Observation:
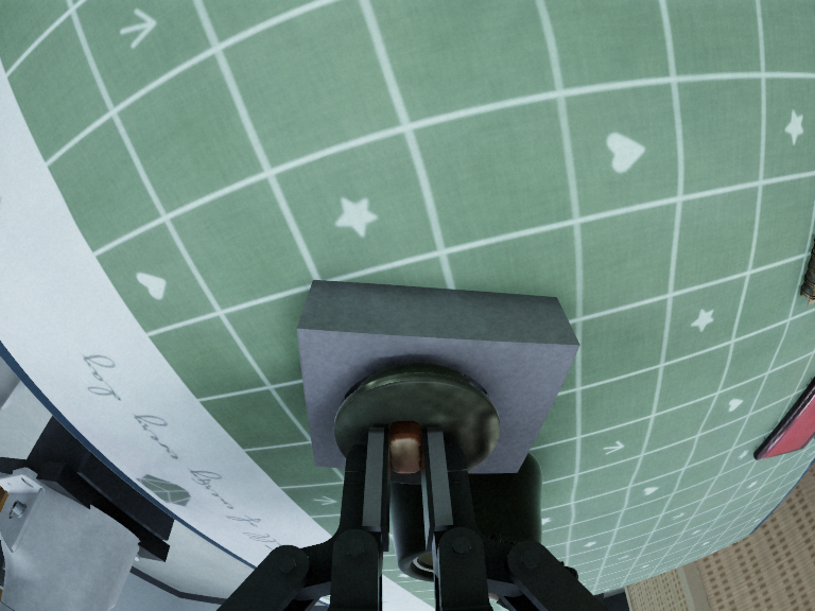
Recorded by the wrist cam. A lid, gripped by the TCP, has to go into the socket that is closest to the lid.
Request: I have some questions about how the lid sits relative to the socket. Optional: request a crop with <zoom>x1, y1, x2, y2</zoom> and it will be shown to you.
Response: <zoom>270, 260, 530, 520</zoom>
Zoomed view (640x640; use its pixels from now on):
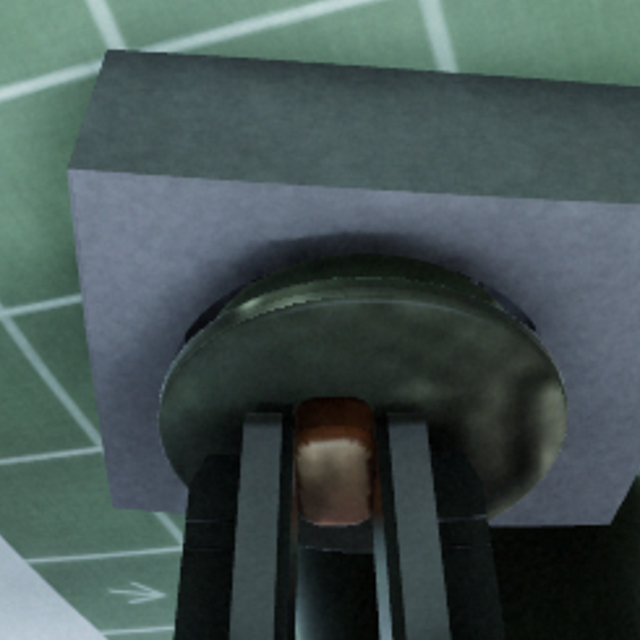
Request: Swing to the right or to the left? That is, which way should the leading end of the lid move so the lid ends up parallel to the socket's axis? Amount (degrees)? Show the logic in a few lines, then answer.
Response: Leading end at x=361, y=372
20 mm back along its center line: x=364, y=476
If it were straight, that would be at x=364, y=480
The difference has a component of 0.1 px to the right
At about 7.18 px/mm, that's 0.1 / 7.18 = 0.0 mm
Its rear end leans asin(0.0 / 20) = 0° that way
=> 0°
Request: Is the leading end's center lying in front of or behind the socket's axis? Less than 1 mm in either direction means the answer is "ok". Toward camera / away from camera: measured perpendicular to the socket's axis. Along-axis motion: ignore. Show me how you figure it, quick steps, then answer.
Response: Leading end at x=361, y=372, socket at x=361, y=392
Gap along the axis ≈ 1.8 mm
Pushed straight in, it lands at x=361, y=363
Its miss has a component of 29.1 px toward the viewer
Scale that way ≈ 3.97 px/mm
Offset = 29.1 / 3.97 = 7.3 mm
=> in front
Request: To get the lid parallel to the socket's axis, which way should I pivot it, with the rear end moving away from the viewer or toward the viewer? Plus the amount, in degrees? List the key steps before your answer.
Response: If it were straight, the lid would be seen about 51° from end-on
It's seen about 47° from end-on
Its rear end leans 51 - 47 = 4° toward the viewer, so its leading end points away from the viewer
=> 4° away
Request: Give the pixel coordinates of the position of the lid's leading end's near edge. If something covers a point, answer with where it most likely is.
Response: x=358, y=251
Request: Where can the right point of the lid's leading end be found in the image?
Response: x=520, y=365
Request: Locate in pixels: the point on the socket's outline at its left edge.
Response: x=174, y=394
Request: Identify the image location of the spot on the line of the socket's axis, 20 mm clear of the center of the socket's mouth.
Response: x=364, y=497
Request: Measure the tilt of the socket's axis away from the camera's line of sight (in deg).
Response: 52
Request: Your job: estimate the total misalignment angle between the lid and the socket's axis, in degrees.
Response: 3
